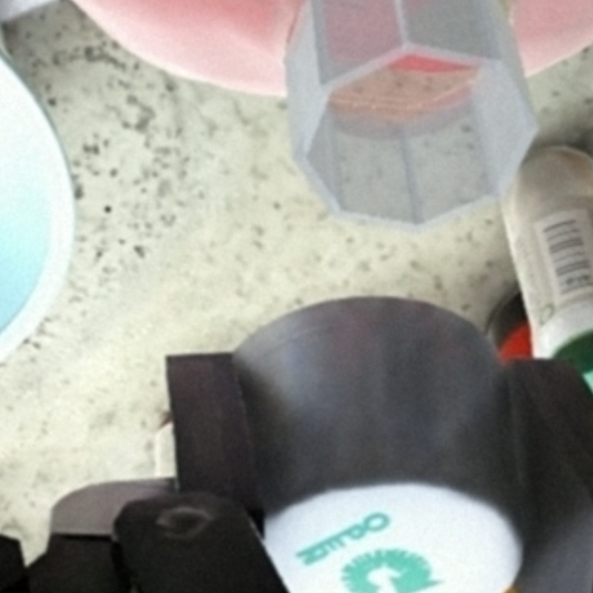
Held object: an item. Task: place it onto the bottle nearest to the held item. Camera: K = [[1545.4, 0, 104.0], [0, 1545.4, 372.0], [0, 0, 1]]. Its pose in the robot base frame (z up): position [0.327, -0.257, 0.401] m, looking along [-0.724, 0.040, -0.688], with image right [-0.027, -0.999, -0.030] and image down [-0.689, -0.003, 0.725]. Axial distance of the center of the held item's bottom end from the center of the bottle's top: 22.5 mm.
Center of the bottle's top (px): (413, 143)
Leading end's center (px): (356, 398)
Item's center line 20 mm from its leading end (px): (375, 542)
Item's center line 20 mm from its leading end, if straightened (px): (372, 541)
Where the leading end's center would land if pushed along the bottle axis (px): (341, 262)

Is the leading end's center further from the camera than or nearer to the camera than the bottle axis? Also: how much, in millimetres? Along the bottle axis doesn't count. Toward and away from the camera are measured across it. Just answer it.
Further, 16.4 mm

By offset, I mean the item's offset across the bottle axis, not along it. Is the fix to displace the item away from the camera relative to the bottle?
No

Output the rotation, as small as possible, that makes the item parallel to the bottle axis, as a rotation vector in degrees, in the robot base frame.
[-1, 1, 0]

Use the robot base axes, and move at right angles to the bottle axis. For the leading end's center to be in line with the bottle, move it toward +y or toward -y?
-y

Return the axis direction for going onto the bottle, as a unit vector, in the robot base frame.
[0.00, 0.00, -1.00]
